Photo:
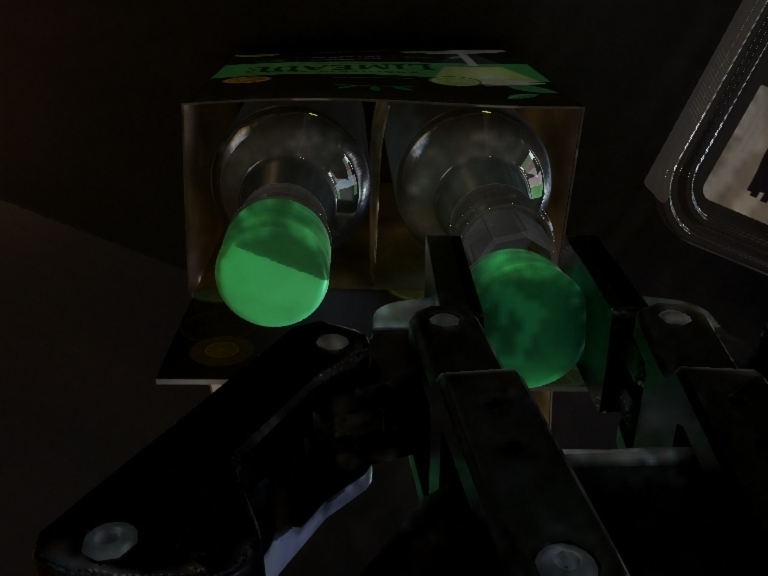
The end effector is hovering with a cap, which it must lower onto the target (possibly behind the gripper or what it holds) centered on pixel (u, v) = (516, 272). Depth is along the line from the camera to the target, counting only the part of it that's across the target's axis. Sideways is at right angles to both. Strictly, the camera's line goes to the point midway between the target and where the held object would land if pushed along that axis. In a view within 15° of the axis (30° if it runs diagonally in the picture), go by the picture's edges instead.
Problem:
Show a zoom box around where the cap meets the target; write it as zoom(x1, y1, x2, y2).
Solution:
zoom(400, 200, 590, 390)
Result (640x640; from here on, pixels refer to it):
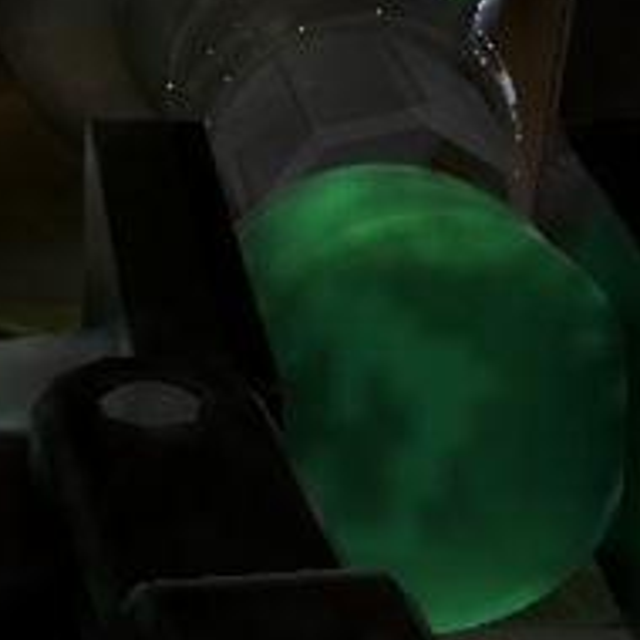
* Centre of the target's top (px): (393, 245)
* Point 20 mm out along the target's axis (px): (458, 377)
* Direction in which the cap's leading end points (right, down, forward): [-0.04, -0.23, 0.97]
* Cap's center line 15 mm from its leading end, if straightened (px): (419, 464)
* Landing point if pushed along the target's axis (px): (343, 290)
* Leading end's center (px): (371, 353)

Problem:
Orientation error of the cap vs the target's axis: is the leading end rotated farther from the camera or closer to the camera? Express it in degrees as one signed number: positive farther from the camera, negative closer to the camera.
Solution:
10

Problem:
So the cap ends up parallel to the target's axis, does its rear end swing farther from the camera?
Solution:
Yes
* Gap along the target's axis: 9.9 mm

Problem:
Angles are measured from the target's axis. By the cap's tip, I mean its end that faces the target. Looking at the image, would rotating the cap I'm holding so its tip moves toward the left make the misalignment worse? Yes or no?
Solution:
Yes

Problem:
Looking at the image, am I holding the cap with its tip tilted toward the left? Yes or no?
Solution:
Yes

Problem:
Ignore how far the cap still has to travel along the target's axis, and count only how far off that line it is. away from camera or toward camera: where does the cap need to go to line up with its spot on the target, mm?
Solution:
toward camera, 1.6 mm

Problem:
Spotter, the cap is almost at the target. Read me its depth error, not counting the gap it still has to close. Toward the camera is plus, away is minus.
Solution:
-1.6 mm
